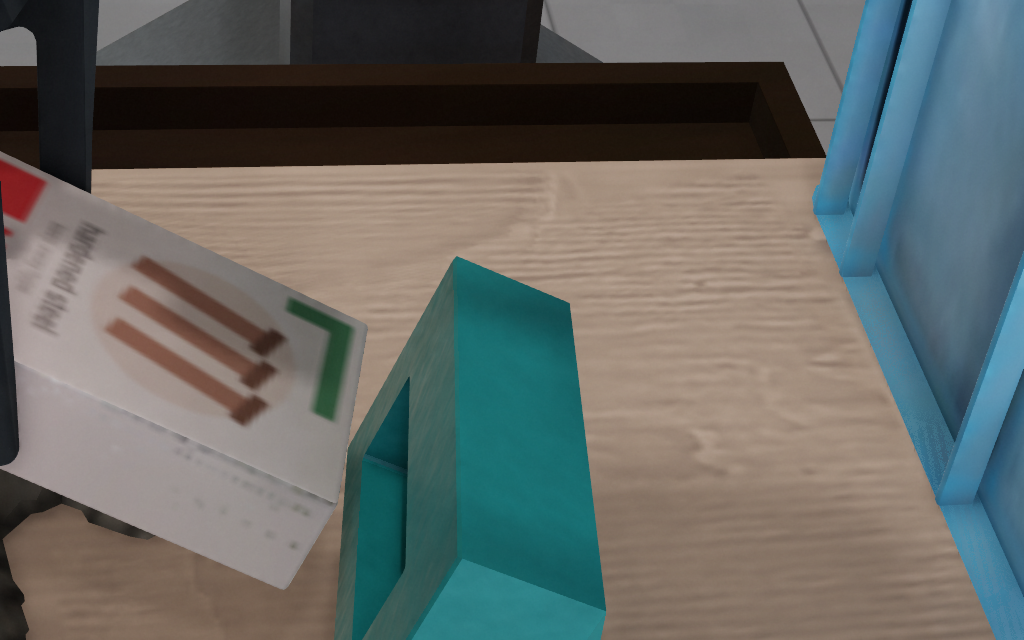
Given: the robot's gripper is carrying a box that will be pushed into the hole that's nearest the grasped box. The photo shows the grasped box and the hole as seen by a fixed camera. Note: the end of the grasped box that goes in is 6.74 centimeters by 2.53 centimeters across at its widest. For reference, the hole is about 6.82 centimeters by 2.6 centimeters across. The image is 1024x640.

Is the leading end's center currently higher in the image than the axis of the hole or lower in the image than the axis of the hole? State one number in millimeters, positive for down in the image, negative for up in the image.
-8
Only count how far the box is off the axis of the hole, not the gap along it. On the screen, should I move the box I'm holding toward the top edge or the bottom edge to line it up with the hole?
bottom
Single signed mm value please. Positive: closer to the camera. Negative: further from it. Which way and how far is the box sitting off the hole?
5
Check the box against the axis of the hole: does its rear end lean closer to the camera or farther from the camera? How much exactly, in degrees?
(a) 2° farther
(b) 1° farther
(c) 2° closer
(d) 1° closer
a
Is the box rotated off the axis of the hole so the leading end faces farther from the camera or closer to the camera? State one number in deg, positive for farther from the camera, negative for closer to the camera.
-2
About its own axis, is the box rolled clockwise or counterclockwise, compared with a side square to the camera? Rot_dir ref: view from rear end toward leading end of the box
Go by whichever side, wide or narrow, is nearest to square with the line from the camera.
Clockwise
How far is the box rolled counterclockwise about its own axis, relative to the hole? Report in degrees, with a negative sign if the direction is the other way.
0
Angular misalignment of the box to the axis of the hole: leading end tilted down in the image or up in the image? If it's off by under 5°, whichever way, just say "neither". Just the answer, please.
neither
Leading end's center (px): (330, 450)
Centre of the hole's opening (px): (382, 508)
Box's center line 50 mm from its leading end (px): (108, 354)
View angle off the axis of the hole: 76°
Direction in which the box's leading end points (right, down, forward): [0.88, 0.41, 0.22]
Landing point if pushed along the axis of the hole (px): (399, 476)
